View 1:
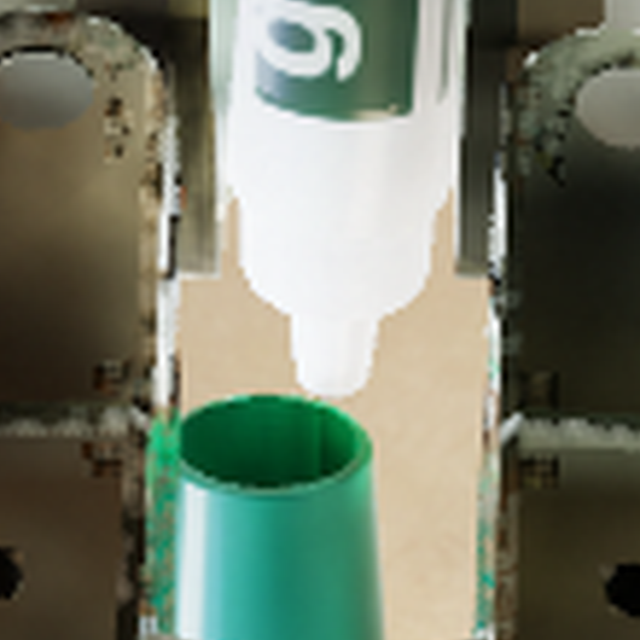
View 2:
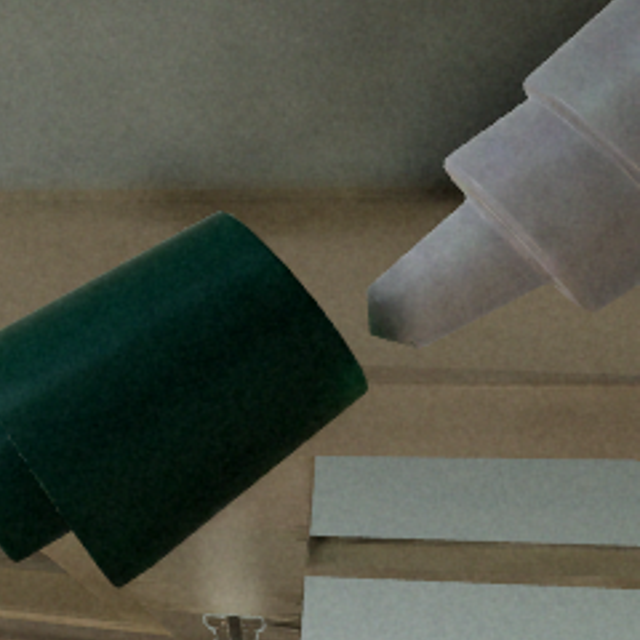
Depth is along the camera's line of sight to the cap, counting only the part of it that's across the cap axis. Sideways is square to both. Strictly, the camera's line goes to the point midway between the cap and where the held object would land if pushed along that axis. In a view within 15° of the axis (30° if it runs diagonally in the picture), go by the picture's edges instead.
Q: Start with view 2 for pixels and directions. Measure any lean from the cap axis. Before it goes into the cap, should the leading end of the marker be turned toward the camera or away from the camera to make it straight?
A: toward

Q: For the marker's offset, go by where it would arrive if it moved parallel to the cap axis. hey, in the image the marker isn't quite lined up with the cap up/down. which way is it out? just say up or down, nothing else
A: down

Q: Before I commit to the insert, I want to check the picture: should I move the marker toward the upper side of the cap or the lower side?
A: Move it toward the upper side in the picture.

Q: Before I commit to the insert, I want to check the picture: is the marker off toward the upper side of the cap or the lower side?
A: It's off toward the lower side in the picture.
